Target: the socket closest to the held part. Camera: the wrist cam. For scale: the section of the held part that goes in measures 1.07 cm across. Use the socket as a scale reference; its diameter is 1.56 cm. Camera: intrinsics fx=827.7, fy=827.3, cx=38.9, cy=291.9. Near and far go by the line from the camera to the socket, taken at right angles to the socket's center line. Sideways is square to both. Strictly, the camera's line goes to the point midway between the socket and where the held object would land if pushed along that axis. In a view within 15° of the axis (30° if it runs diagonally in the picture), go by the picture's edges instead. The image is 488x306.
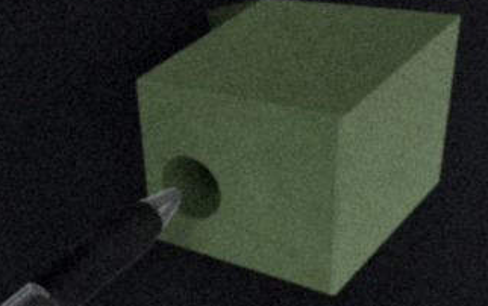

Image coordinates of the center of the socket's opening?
[190, 187]
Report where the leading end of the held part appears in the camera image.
[176, 194]
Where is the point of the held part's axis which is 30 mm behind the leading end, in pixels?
[79, 273]
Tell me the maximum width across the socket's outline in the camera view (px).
70 px
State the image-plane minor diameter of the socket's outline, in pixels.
50 px
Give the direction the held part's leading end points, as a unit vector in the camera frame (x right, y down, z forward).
[0.72, -0.58, 0.39]
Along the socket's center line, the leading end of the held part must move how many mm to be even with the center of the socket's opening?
7.8 mm
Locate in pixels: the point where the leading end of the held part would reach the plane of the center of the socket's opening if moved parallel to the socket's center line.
[196, 177]
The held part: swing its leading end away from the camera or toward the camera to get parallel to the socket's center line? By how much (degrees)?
away, 9°
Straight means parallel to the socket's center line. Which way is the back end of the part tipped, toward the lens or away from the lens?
Away from the lens
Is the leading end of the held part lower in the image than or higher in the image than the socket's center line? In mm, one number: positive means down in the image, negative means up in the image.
-0.9
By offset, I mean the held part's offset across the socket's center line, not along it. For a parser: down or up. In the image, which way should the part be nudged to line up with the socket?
down
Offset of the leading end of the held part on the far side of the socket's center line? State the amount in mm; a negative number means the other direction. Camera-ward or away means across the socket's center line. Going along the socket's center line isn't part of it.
-3.4
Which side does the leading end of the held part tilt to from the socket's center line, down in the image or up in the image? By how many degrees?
up, 1°
